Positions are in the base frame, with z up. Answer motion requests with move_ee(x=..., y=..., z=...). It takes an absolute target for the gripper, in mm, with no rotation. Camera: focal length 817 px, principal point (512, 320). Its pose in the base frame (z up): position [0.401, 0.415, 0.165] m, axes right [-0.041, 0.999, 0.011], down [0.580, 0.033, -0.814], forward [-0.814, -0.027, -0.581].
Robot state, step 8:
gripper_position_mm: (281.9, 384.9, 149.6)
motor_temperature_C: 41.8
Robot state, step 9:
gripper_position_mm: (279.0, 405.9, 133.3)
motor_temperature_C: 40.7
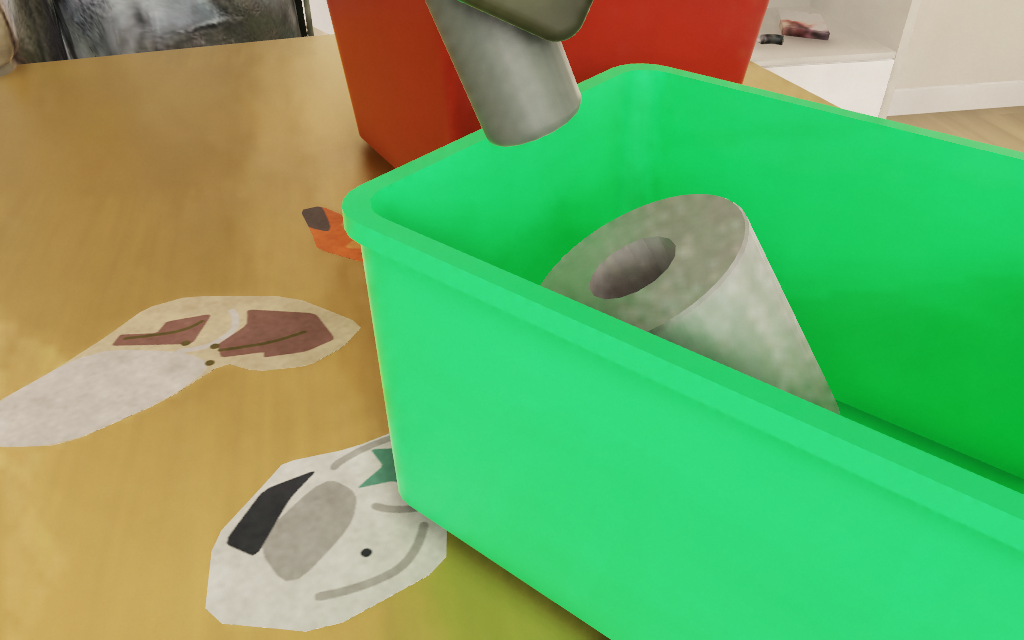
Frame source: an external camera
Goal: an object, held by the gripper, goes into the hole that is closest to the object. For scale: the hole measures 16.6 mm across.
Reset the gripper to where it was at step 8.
move_ee(x=281.9, y=384.9, z=149.6)
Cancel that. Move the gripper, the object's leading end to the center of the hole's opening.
move_ee(x=275.9, y=423.4, z=106.4)
